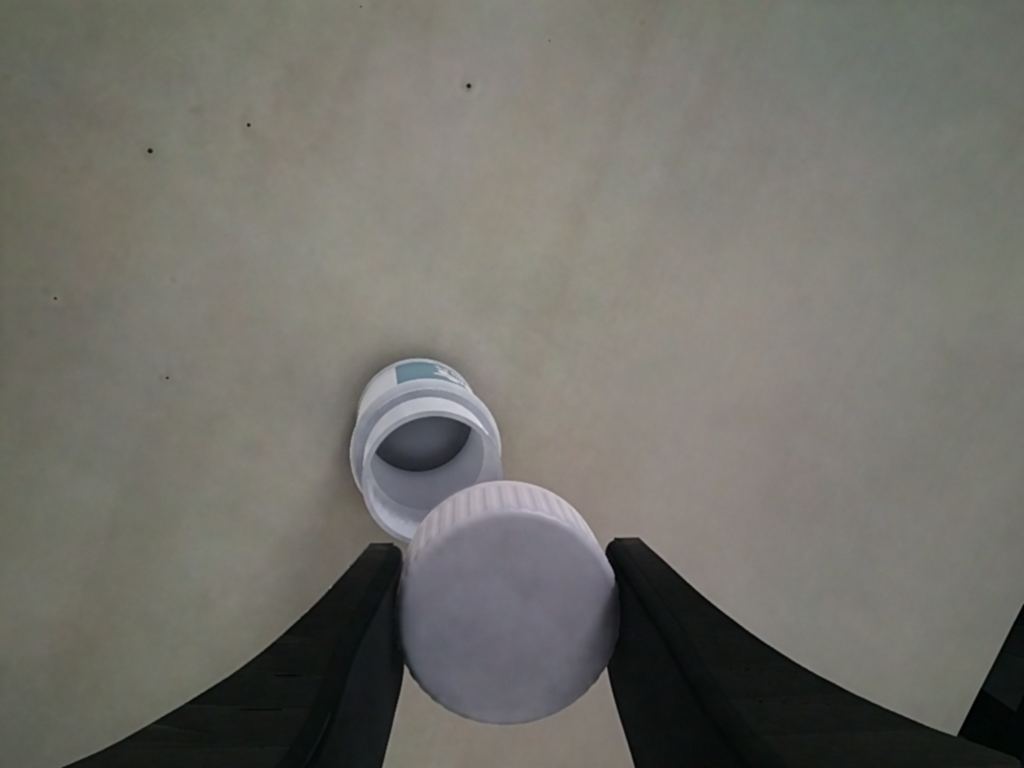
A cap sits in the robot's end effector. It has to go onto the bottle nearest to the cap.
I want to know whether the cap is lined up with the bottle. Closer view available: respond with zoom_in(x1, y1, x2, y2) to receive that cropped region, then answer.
zoom_in(290, 338, 720, 768)
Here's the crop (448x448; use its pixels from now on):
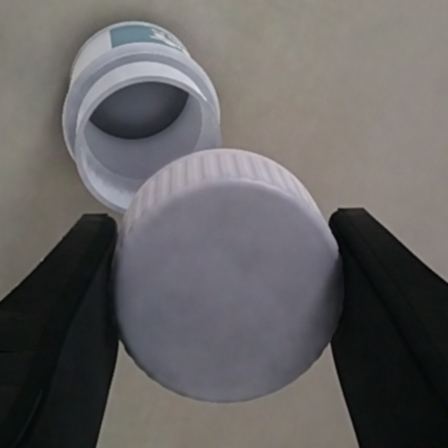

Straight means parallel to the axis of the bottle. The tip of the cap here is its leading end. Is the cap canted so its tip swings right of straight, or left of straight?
Right

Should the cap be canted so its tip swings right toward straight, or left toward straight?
Left

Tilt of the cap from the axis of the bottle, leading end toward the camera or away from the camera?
away

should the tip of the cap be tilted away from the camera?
no

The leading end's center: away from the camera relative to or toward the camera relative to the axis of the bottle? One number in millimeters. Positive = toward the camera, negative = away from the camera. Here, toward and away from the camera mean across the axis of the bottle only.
-12.2

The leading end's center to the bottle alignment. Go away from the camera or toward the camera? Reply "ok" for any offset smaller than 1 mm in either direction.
toward

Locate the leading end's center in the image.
(221, 248)

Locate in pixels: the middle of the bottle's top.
(149, 147)

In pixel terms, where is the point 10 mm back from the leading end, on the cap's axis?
(225, 271)

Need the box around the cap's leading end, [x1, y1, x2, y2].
[118, 147, 323, 347]

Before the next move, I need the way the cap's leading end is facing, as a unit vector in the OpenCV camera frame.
[-0.07, -0.08, 0.99]

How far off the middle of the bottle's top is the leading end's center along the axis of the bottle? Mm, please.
30.1 mm

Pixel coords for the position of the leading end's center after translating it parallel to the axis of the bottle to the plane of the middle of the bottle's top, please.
(197, 188)
